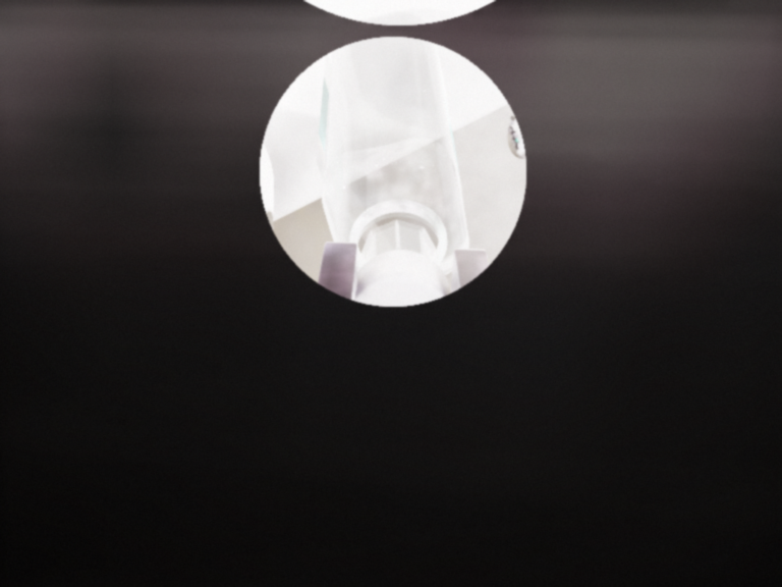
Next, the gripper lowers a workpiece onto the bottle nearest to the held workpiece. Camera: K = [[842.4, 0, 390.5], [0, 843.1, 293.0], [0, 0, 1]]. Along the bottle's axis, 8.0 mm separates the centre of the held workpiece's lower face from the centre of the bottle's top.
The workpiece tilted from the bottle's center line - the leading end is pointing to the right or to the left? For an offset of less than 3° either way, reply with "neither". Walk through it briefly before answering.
Leading end at [400, 297]
10 mm back along its center line: [400, 314]
If it were straight, that would be at [401, 326]
The difference has a component of 0.2 px to the left
At about 4.58 px/mm, that's 0.2 / 4.58 = 0.0 mm
Its tail end leans asin(0.0 / 10) = 0° that way
Answer: neither

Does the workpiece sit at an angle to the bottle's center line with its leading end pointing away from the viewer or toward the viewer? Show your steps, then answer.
Leading end at [400, 297]
10 mm back along its center line: [400, 314]
If it were straight, that would be at [401, 326]
The difference has a component of 11.2 px toward the viewer
At about 3.45 px/mm, that's 11.2 / 3.45 = 3.2 mm
Its tail end leans asin(3.2 / 10) = 19° that way, so its leading end points away from the viewer
Answer: Away
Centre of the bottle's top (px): [400, 277]
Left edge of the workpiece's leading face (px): [349, 300]
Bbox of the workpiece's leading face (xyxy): [349, 249, 450, 344]
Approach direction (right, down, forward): [-0.02, -0.63, 0.77]
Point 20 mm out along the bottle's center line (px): [403, 334]
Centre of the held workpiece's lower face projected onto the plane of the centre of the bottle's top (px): [399, 276]
